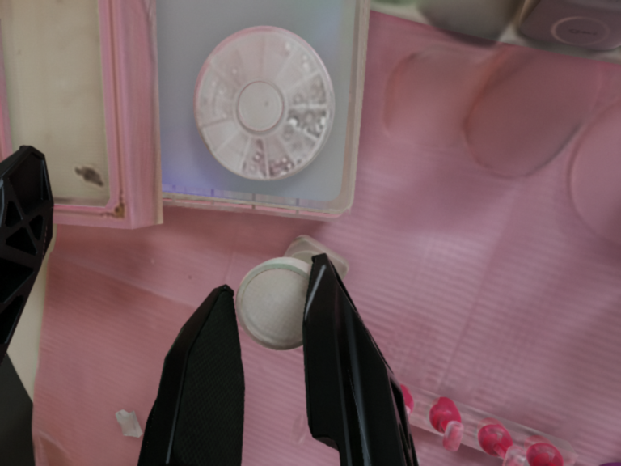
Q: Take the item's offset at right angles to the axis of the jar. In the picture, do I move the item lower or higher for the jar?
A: Move it lower in the picture.
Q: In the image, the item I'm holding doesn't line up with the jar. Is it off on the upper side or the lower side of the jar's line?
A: upper
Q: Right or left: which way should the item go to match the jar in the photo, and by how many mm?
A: Left, 4.8 mm
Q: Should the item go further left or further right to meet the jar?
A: left
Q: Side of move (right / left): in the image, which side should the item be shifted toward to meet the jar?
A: Left
